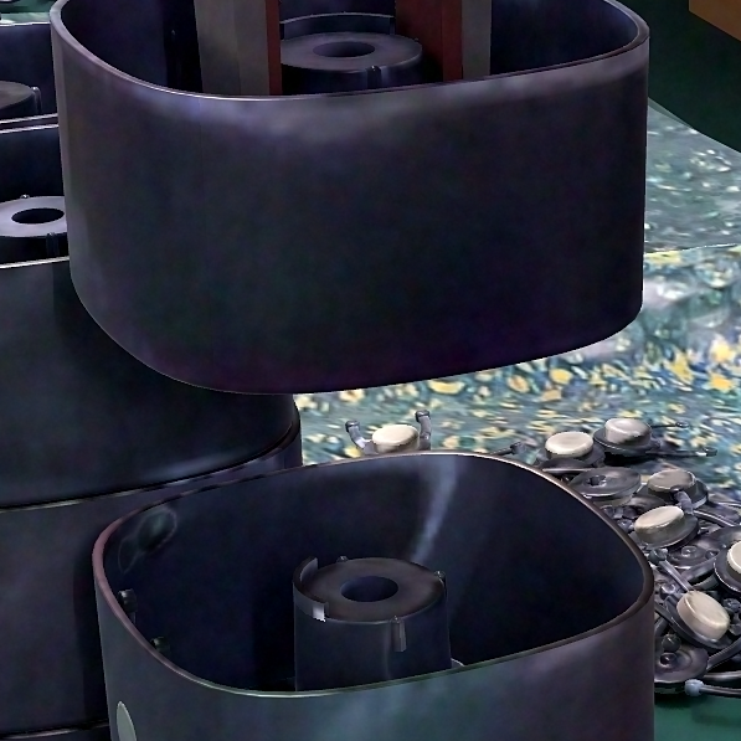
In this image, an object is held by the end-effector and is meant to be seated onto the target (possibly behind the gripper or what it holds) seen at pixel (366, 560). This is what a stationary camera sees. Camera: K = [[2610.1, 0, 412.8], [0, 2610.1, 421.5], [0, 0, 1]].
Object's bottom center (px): (350, 290)
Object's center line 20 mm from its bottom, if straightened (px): (344, 164)
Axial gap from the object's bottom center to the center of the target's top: 43.7 mm
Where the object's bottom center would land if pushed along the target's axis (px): (364, 548)

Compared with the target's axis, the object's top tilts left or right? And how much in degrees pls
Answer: Right, 1 degree

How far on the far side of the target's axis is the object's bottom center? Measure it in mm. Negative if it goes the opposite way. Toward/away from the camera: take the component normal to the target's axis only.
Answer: 4.5

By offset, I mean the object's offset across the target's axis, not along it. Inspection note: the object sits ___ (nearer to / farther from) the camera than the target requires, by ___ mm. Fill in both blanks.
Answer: Farther from, 4.5 mm
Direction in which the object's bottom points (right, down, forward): [0.02, 0.92, 0.38]

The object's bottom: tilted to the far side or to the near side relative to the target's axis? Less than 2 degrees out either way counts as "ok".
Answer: ok
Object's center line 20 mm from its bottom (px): (347, 164)
